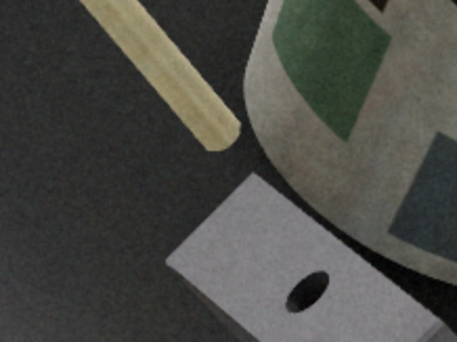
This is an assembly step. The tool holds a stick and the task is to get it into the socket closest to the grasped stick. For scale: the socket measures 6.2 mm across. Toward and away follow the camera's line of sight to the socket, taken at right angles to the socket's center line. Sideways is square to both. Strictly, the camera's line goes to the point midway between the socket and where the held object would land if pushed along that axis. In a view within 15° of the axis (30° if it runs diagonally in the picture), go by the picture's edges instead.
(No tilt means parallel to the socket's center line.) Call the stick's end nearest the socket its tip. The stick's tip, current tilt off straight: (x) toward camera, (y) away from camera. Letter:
y

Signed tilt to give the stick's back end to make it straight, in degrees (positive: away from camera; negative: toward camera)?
+3°

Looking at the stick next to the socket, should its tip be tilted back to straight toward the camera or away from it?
Its tip should be tilted back toward the camera.

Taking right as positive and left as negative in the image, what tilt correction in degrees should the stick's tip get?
3°

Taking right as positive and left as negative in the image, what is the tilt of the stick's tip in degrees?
-3°

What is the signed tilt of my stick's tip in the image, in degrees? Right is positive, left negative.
-3°

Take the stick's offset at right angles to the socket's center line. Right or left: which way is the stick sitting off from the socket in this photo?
right
